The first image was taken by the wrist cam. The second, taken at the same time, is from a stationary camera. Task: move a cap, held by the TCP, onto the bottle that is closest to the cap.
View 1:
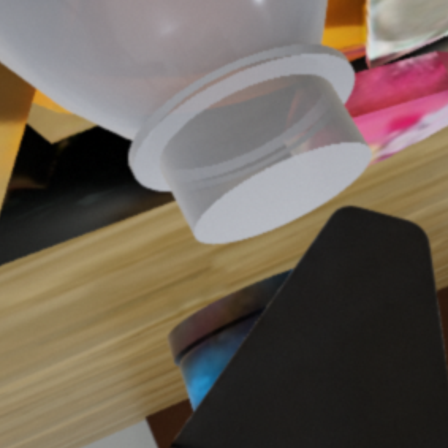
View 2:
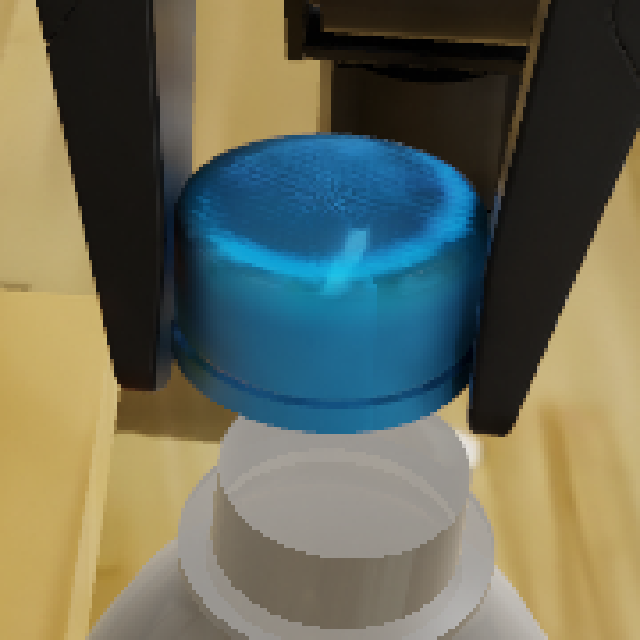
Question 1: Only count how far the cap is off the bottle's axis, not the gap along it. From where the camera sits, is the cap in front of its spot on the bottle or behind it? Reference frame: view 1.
behind
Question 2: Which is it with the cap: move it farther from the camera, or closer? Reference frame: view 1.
Move it closer to the camera, 1.3 mm.
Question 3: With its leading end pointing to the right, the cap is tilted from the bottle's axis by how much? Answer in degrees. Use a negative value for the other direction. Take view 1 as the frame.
+5
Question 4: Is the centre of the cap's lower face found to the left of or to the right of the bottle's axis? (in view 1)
left
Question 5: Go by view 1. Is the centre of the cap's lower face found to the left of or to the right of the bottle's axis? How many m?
left, 0.0060 m
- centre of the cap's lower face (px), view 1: (283, 301)
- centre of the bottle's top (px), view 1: (283, 196)
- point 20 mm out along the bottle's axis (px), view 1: (350, 332)
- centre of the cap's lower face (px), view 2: (323, 336)
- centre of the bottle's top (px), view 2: (343, 464)
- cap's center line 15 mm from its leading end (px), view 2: (328, 211)
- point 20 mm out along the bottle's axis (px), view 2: (351, 315)
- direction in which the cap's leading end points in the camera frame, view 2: [0.02, 0.89, 0.46]
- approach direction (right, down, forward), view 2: [0.03, 0.84, 0.54]
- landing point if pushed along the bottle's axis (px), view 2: (320, 426)
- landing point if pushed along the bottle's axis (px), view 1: (244, 218)
